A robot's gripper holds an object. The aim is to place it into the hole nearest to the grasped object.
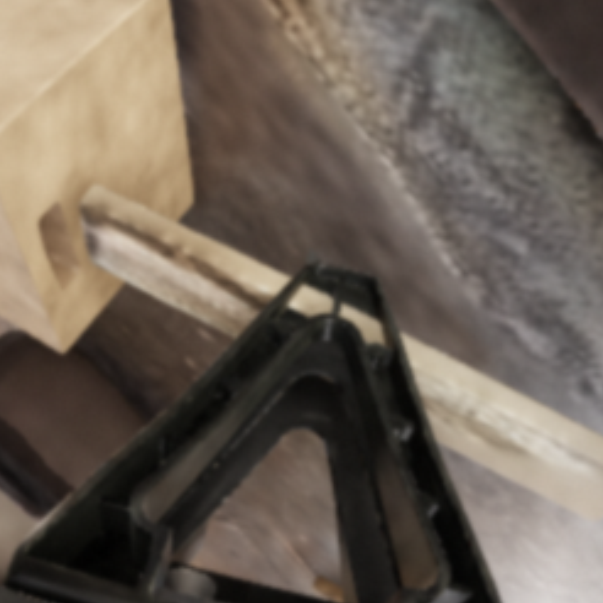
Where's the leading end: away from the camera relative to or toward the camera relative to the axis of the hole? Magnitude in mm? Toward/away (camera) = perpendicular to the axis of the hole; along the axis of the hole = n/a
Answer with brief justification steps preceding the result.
Leading end at [92, 226], hole at [59, 248]
Gap along the axis ≈ 4.3 mm
Pushed straight in, it lands at [75, 218]
Its miss has a component of 0.5 px away from the camera
Scale that way ≈ 2.67 px/mm
Offset = 0.5 / 2.67 = 0.2 mm
Answer: 0.2 mm away
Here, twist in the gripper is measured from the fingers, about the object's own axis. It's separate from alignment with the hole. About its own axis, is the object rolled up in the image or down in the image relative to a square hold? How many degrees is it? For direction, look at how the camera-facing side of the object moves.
6° down
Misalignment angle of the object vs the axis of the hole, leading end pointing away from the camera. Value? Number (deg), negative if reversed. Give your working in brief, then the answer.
If it were straight, the object would be seen about 59° from end-on
It's seen about 66° from end-on
Its tail end leans 66 - 59 = 7° away from the camera, so its leading end points toward the camera
Answer: -7
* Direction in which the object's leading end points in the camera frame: [-0.86, -0.44, 0.25]
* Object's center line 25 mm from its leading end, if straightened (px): [198, 280]
